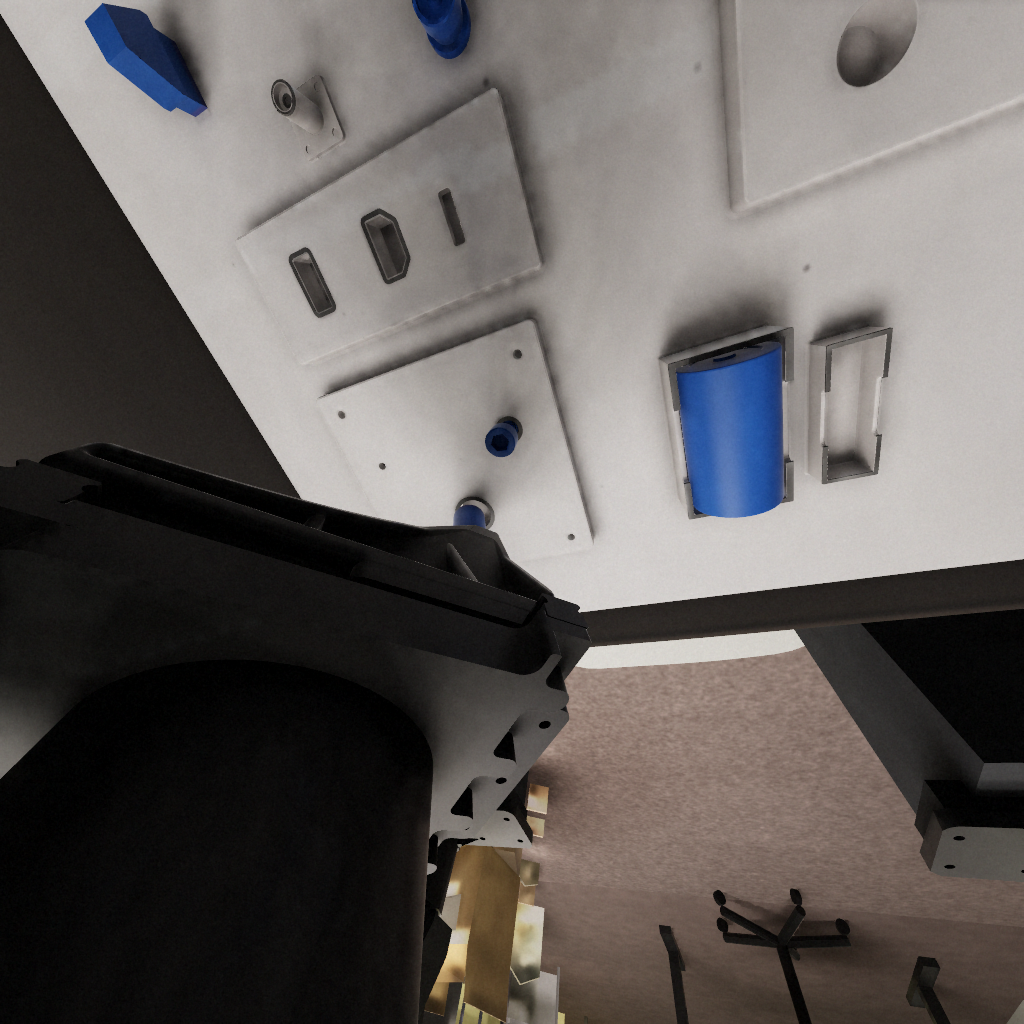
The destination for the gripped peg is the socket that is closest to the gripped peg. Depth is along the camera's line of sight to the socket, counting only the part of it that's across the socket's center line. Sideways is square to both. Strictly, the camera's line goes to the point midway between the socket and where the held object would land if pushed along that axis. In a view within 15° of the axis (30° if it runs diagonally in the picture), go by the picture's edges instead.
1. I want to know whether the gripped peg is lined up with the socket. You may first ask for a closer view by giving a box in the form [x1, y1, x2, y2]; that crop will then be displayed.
[420, 460, 520, 560]
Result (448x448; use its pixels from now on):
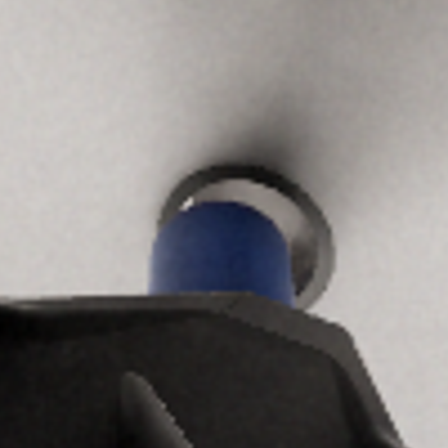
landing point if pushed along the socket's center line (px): (231, 241)
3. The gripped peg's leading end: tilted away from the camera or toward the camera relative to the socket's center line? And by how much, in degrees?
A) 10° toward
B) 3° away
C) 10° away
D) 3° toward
C
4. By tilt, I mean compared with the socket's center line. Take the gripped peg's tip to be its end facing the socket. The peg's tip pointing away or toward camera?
away
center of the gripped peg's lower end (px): (220, 261)
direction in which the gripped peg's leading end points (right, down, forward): [-0.12, -0.44, 0.89]
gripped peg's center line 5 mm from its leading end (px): (220, 281)
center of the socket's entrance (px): (245, 246)
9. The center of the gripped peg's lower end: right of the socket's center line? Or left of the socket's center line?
left
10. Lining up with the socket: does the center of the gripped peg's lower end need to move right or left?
right
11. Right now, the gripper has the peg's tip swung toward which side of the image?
Left
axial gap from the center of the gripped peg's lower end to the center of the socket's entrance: 4.8 mm
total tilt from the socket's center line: 17°
